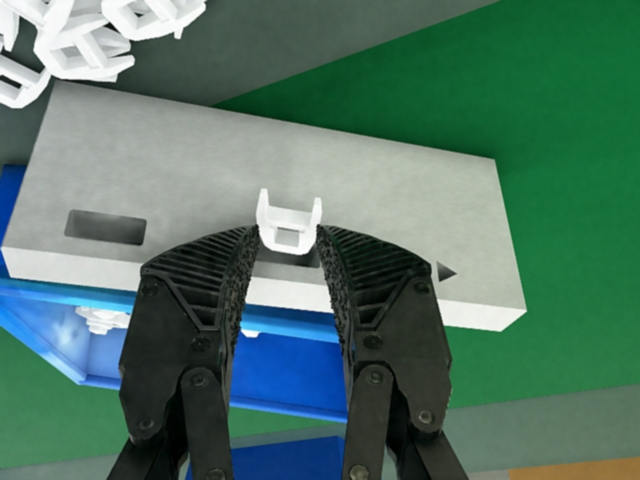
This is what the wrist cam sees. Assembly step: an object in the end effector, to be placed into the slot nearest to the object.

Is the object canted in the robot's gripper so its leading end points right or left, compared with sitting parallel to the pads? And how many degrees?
Left, 1.7°
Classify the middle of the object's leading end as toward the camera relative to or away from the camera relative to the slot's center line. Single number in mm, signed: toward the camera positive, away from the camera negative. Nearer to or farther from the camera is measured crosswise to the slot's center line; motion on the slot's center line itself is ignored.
0.4
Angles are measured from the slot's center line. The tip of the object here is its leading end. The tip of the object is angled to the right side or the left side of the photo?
It is angled to the right side.
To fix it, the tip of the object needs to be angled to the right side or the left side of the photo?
It needs to be angled to the left side.
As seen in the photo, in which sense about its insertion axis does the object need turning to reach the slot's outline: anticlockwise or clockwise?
anticlockwise
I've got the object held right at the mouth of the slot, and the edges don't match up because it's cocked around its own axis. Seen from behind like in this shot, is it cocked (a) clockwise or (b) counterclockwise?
a
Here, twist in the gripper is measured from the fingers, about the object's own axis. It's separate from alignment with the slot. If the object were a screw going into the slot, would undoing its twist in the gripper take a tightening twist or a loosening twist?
It would take a loosening twist of 10.7 degrees.
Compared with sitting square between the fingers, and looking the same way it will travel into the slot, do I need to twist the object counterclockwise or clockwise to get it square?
counterclockwise
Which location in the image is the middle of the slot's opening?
[286, 251]
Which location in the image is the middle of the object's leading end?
[287, 246]
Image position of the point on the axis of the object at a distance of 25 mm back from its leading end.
[289, 208]
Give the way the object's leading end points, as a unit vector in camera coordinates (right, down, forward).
[-0.07, 0.54, 0.84]
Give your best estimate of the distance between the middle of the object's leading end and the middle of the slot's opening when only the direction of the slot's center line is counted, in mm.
4.3 mm
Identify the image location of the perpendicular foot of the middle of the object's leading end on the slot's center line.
[288, 245]
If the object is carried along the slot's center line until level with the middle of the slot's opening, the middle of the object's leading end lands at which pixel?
[285, 251]
